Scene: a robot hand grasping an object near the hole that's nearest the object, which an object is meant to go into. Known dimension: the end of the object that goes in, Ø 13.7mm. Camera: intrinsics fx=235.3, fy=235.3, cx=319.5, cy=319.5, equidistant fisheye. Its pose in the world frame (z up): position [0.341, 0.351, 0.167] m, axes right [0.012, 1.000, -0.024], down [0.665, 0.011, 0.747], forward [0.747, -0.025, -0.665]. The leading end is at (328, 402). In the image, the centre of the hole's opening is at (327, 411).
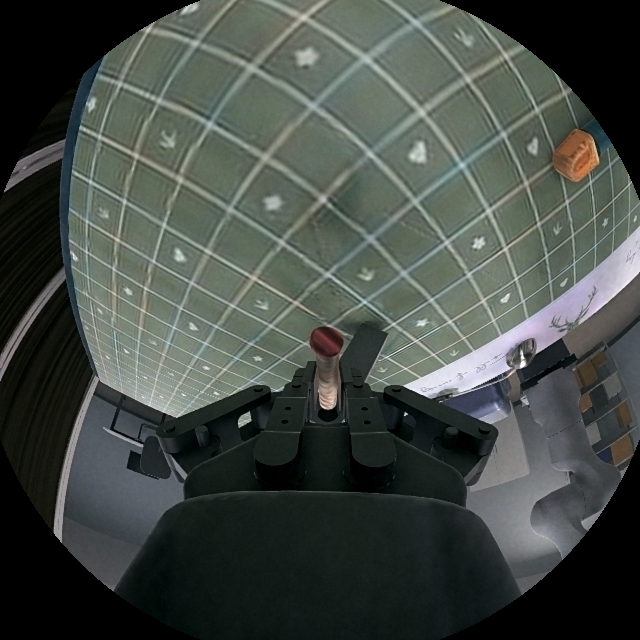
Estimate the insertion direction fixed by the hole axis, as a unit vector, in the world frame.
[1.00, 0.00, 0.00]
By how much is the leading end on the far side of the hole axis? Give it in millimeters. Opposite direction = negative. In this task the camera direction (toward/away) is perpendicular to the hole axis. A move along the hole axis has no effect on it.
5
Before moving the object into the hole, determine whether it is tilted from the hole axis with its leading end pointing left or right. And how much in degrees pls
1.2° right
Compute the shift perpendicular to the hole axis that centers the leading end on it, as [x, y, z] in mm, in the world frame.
[0.0, 0.1, 5.4]
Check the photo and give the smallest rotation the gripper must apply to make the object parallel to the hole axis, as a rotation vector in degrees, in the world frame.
[0, 3, -1]
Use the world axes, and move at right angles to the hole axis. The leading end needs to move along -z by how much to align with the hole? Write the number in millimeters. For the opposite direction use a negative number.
-5
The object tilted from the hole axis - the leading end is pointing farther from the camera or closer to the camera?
Closer
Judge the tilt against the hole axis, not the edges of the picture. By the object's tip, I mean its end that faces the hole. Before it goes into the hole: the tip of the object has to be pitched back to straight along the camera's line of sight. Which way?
Away from the lens
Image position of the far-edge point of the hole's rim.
(328, 401)
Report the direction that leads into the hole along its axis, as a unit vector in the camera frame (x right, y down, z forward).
[0.01, 0.67, 0.75]
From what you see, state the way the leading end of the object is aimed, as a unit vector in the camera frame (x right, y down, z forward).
[0.03, 0.70, 0.71]
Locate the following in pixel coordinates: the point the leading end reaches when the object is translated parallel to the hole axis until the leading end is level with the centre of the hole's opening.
(327, 405)
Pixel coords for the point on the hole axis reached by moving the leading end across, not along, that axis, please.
(328, 408)
